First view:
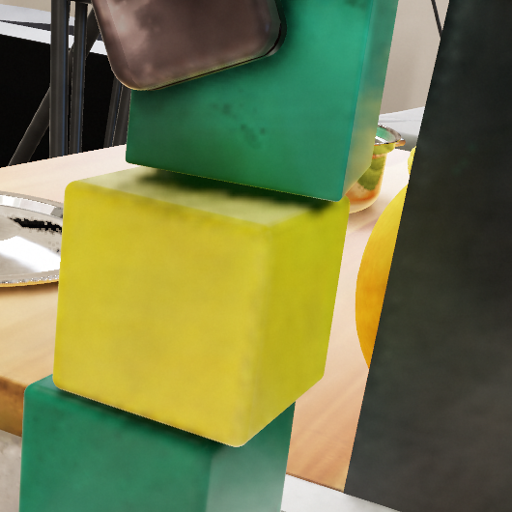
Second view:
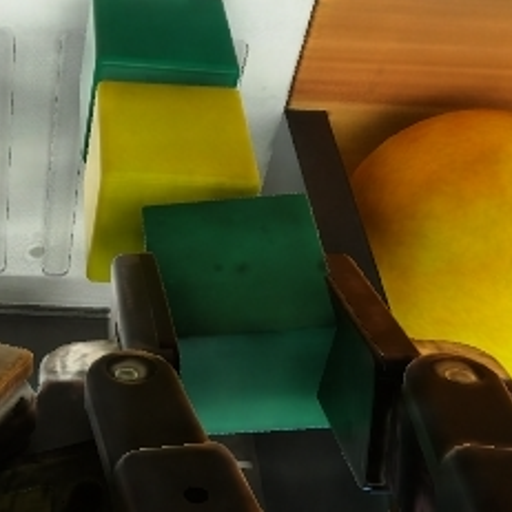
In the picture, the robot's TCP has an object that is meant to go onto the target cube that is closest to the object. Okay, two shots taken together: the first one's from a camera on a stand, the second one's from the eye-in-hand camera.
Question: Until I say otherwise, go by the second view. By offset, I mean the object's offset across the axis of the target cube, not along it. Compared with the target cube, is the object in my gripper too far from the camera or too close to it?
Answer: It's too far from the camera.

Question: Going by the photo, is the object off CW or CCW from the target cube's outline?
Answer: It's off 11.3° CCW.

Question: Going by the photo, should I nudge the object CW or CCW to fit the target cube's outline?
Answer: Nudge it 11.3° CW.

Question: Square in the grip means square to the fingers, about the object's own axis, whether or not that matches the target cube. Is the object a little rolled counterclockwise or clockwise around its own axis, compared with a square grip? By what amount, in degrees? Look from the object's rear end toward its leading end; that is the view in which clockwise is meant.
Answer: counterclockwise, 6.7°

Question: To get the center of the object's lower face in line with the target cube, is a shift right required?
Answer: no

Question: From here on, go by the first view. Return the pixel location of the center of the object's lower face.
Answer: (256, 165)

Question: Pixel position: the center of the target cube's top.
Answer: (217, 186)

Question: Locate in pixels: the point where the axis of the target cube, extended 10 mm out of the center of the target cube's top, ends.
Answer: (226, 111)

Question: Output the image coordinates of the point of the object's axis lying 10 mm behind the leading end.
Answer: (266, 95)

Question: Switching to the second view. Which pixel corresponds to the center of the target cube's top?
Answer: (169, 239)

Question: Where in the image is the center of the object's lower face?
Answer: (224, 251)

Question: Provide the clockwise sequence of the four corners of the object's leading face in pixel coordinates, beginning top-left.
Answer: (141, 204), (306, 190), (299, 294), (150, 306)

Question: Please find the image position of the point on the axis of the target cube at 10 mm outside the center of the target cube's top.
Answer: (174, 280)

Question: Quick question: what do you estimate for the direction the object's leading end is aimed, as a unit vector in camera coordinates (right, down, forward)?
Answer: [0.01, -0.65, 0.76]

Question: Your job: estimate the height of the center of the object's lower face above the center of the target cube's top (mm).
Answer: 1.7 mm

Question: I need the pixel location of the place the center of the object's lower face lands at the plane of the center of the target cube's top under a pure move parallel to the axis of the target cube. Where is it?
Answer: (222, 244)

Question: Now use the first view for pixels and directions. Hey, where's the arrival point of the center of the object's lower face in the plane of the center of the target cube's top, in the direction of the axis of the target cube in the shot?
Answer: (255, 177)

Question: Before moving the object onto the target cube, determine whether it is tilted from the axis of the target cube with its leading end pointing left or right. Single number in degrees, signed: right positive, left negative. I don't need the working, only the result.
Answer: 0.1

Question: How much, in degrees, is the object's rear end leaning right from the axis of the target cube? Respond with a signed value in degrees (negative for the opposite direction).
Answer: -0.1

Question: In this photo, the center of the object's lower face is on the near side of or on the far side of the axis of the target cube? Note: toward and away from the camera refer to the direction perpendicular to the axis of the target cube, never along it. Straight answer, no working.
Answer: far side
